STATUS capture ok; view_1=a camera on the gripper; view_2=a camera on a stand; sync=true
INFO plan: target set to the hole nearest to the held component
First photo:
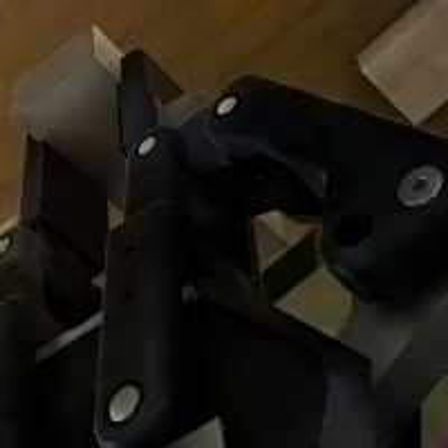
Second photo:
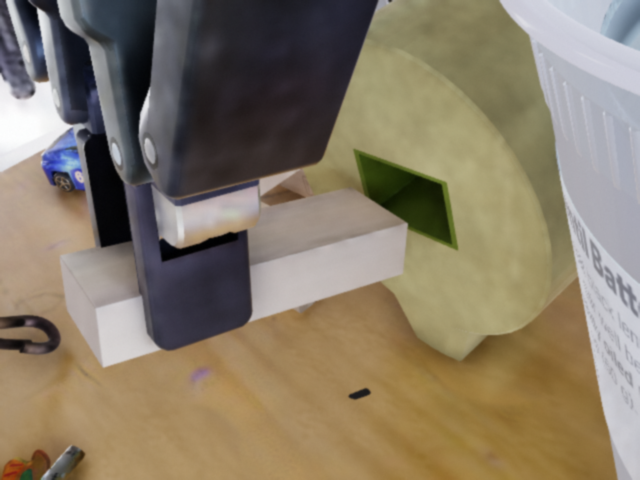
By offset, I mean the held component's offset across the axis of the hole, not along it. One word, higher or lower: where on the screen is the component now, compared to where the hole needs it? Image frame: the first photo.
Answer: higher
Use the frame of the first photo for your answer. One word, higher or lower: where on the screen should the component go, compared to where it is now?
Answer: lower
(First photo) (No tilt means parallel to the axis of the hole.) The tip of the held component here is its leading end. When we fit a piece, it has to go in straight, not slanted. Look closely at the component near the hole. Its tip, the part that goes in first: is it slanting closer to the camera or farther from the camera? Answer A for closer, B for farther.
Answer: B
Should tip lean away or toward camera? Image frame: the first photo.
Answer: toward
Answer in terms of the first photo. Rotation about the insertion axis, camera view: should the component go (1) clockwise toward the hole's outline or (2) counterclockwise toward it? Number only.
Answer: 2
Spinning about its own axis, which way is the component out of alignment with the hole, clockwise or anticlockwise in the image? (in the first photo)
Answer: It's out clockwise.
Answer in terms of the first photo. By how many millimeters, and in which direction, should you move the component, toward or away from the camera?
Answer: 2.3 mm toward the camera
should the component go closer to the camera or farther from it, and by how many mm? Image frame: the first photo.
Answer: closer to the camera, 2.3 mm
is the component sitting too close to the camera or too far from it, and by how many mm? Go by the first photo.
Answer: too far from the camera, 2.3 mm
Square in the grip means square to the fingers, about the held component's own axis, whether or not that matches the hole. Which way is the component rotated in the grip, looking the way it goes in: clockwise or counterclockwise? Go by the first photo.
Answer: clockwise
